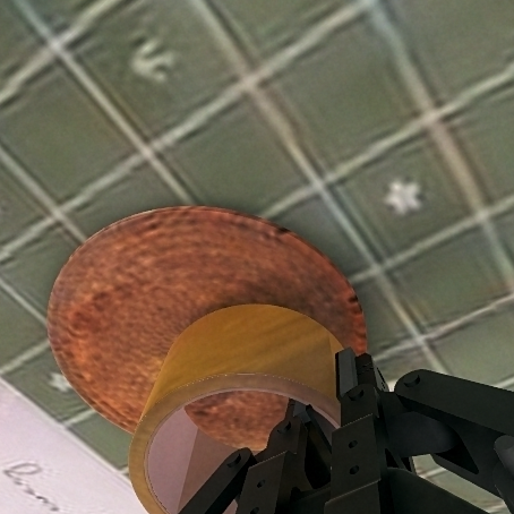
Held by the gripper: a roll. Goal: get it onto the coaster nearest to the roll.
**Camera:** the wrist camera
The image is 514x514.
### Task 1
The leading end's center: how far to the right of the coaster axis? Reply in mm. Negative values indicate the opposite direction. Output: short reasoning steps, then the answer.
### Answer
Leading end at (258,388), coaster at (207,354)
Gap along the axis ≈ 11.5 mm
Pushed straight on, it lands at (259,369)
Its miss has a component of 54.5 px to the right
Scale that way ≈ 2.03 px/mm
Offset = 54.5 / 2.03 = 26.8 mm
Answer: 26.8
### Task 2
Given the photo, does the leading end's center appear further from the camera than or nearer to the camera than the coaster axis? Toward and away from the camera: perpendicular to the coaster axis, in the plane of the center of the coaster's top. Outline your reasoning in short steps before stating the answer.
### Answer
Leading end at (258,388), coaster at (207,354)
Gap along the axis ≈ 11.5 mm
Pushed straight on, it lands at (259,369)
Its miss has a component of 8.0 px further from the camera
Scale that way ≈ 1.5 px/mm
Offset = 8.0 / 1.5 = 5.3 mm
Answer: further
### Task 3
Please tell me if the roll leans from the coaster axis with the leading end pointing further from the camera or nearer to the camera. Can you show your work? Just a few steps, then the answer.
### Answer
If it were straight, the roll would be seen about 48° from end-on
It's seen about 41° from end-on
Its back end leans 48 - 41 = 7° nearer to the camera, so its leading end points further from the camera
Answer: further
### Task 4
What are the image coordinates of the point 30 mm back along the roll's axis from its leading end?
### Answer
(253,439)
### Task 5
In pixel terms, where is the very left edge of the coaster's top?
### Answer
(46,331)
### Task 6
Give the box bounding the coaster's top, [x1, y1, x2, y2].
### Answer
[47, 213, 366, 455]
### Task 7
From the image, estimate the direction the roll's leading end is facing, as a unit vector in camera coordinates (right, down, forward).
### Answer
[0.02, -0.32, 0.95]
